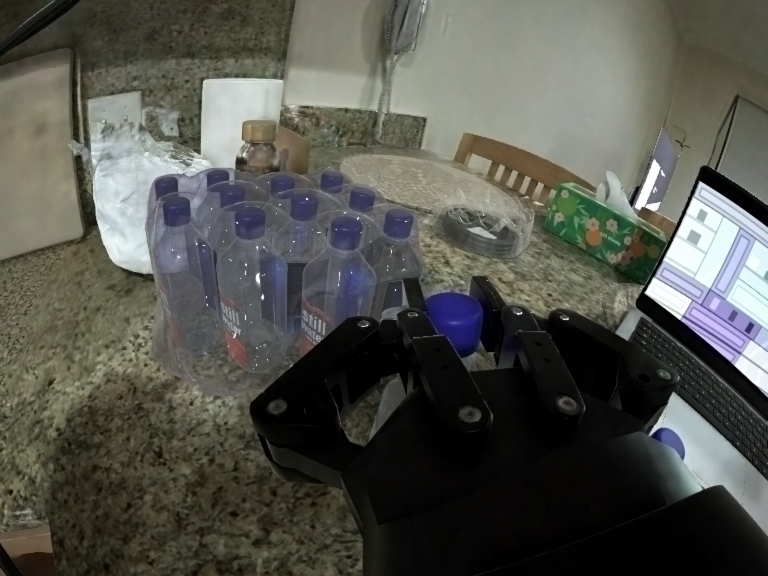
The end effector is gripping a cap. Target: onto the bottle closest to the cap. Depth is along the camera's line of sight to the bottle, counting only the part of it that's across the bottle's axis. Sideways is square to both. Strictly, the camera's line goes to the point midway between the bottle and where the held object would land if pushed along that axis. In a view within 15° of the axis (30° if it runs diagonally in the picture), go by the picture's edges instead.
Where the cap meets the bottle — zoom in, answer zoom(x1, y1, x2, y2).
zoom(360, 270, 510, 420)
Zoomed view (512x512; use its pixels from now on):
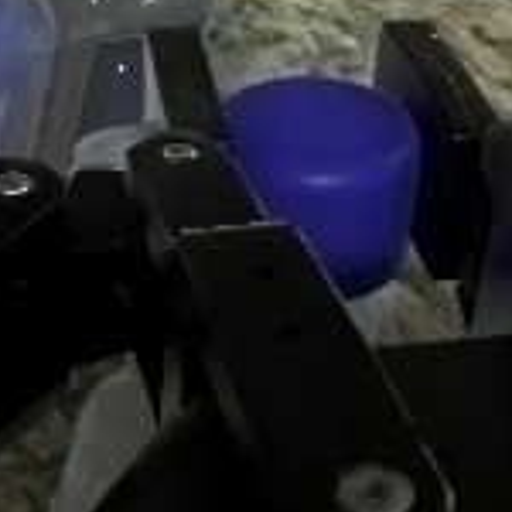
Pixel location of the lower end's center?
(305, 242)
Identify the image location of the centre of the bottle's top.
(329, 312)
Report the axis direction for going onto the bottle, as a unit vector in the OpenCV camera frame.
[-0.18, 0.81, 0.56]
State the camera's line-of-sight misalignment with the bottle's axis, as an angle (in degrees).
48°
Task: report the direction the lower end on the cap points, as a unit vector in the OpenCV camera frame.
[0.04, 0.90, 0.44]
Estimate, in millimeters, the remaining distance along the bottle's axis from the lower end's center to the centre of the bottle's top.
17.7 mm
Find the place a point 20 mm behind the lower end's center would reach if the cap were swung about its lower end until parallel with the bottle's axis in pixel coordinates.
(350, 133)
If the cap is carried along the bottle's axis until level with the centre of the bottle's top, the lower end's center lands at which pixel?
(270, 325)
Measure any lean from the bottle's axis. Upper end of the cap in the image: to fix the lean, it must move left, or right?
right
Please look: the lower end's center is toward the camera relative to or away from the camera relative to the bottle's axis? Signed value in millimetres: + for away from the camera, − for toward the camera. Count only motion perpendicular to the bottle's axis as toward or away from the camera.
-8.1
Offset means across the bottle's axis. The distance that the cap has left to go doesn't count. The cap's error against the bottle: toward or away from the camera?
Toward
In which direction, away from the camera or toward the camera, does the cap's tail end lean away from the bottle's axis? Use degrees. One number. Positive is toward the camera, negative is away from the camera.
-2
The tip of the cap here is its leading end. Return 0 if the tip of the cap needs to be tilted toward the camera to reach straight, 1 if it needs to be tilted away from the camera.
1
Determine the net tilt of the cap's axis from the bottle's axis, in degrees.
15°
